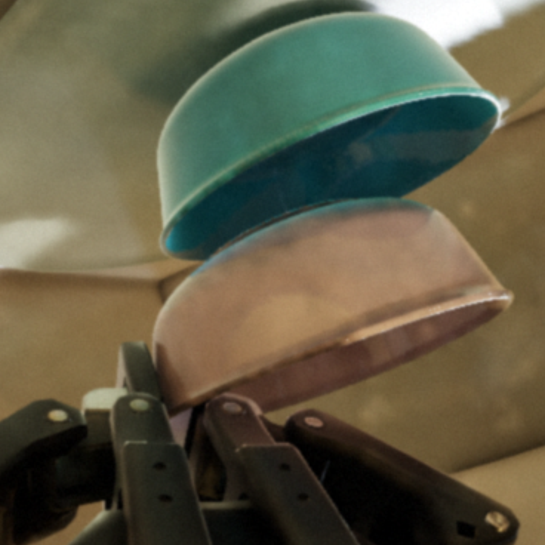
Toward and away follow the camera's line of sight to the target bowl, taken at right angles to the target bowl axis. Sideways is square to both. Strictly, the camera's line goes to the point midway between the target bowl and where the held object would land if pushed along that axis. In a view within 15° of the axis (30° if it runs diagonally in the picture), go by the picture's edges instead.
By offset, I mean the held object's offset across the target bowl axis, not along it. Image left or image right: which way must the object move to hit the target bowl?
Image right
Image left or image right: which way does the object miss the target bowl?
Image left
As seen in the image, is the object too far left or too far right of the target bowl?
Too far left
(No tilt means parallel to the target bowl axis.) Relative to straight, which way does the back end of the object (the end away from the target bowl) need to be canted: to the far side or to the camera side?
Far side
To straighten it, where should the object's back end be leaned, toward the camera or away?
It should be leaned away from the camera.
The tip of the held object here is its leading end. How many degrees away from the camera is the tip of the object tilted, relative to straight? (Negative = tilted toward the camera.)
9°
